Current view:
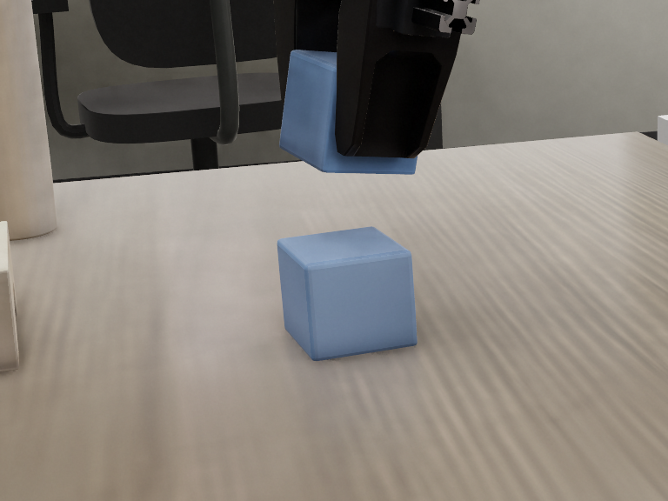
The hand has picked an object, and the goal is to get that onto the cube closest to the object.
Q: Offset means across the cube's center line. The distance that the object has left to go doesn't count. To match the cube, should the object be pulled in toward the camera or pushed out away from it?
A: Pulled in

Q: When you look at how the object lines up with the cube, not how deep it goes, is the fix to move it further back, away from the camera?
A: No

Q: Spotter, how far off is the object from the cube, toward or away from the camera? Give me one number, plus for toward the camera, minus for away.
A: -15.2 mm

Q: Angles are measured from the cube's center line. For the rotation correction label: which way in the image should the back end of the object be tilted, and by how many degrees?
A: Left, 11°

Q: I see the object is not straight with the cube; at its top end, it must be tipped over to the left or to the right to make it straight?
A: It must be tipped to the left.

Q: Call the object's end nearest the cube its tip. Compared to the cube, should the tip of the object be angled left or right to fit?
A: Right.

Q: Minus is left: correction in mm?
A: -2.3 mm
